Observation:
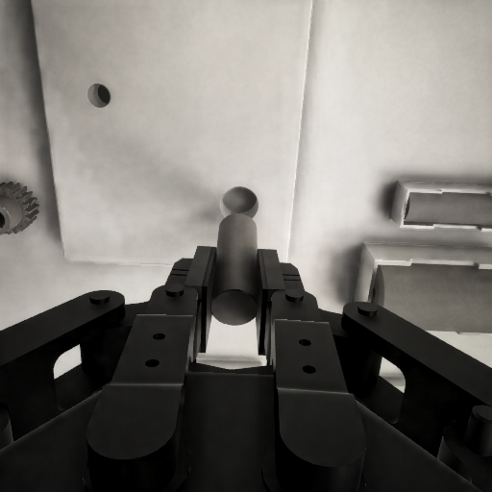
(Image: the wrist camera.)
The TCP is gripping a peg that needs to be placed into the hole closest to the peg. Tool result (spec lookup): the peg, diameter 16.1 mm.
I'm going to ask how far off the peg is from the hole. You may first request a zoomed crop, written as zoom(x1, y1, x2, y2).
zoom(150, 110, 360, 320)
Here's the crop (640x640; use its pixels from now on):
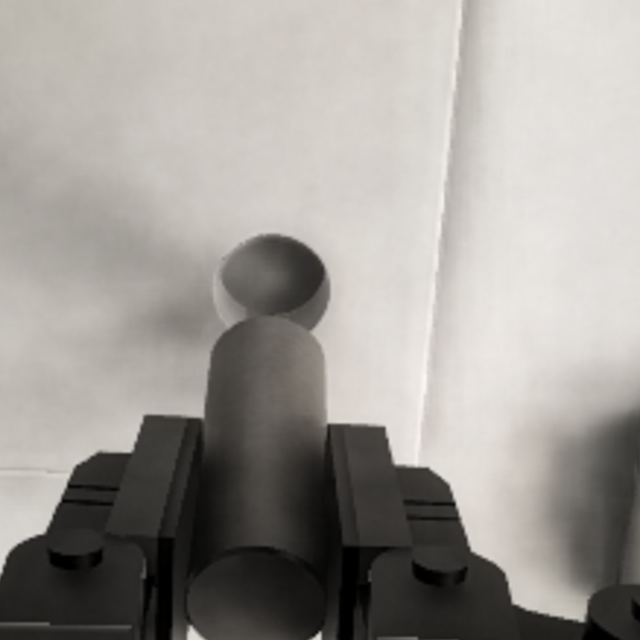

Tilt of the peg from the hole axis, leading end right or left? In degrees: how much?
1° right

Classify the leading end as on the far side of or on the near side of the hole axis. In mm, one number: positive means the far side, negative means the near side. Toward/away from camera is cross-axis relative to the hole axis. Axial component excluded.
6

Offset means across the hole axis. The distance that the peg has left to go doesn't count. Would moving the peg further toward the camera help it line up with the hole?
Yes

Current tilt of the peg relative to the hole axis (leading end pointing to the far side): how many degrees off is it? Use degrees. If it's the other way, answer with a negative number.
-11

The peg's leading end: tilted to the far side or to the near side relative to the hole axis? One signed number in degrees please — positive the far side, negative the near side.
-11
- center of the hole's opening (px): [271, 290]
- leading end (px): [268, 364]
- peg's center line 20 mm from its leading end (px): [263, 448]
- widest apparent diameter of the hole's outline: 115 px
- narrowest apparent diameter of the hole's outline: 109 px
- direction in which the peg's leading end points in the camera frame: [0.01, -0.56, 0.83]
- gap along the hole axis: 14 mm
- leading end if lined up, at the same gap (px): [270, 323]
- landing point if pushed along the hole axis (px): [268, 330]
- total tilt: 11°
